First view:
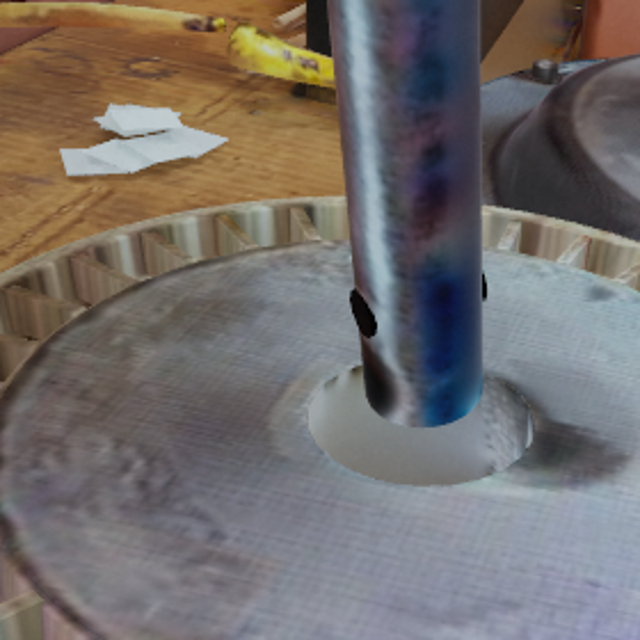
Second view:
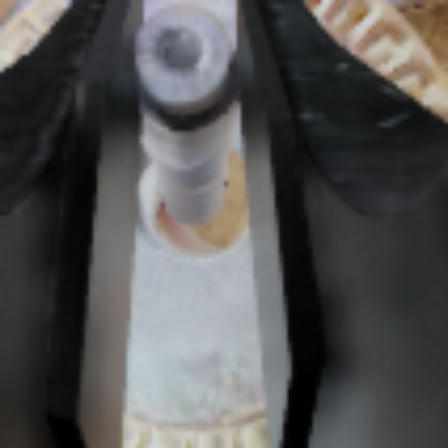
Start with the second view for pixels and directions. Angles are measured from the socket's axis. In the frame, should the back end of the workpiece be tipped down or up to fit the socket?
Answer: down
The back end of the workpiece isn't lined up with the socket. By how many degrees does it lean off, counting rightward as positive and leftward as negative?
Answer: +6°
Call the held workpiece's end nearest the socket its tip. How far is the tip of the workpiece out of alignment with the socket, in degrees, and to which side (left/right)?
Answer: 6 degrees, left
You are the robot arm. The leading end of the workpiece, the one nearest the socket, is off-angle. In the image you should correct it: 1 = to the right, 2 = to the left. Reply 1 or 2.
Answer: 1
